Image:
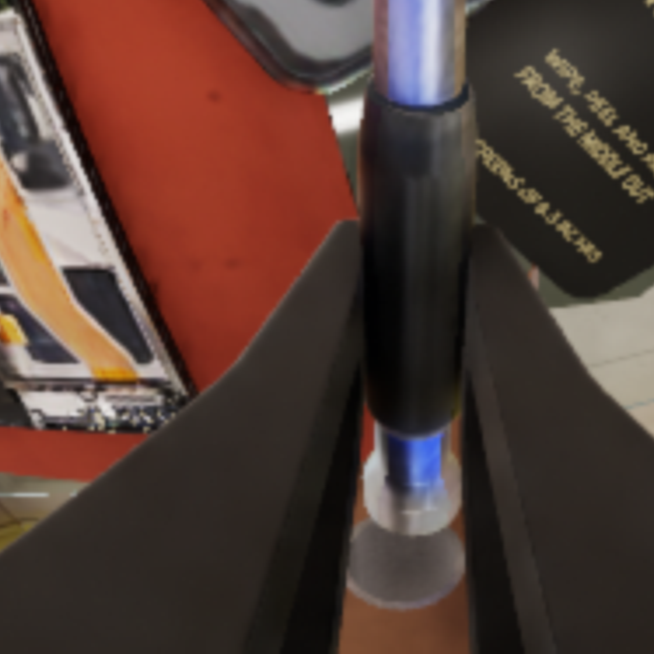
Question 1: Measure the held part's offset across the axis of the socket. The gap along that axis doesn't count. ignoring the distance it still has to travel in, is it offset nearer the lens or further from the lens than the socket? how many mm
nearer the lens, 6.0 mm
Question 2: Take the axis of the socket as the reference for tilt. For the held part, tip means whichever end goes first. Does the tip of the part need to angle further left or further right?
Further right
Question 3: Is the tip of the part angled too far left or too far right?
Too far left
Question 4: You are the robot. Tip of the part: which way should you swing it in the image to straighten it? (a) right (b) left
a
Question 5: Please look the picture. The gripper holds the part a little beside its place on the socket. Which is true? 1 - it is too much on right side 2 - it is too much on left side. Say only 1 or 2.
1
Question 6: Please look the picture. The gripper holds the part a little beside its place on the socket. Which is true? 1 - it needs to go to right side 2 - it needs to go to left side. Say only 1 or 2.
2
